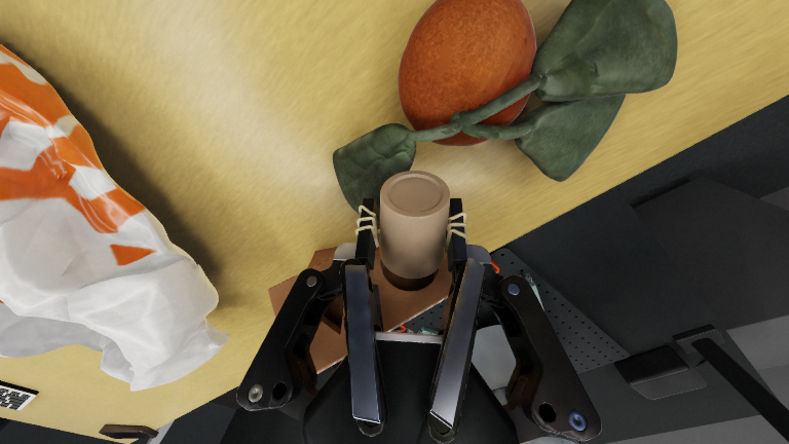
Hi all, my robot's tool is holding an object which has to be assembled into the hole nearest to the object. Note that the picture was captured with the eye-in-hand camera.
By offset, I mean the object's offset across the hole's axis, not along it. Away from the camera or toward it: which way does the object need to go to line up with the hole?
toward
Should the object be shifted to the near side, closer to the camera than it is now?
Yes
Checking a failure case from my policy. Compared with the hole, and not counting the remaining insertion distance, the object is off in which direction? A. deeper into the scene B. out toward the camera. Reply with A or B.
A
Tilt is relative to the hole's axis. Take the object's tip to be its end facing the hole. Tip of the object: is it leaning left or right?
Right.
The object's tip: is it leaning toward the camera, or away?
toward
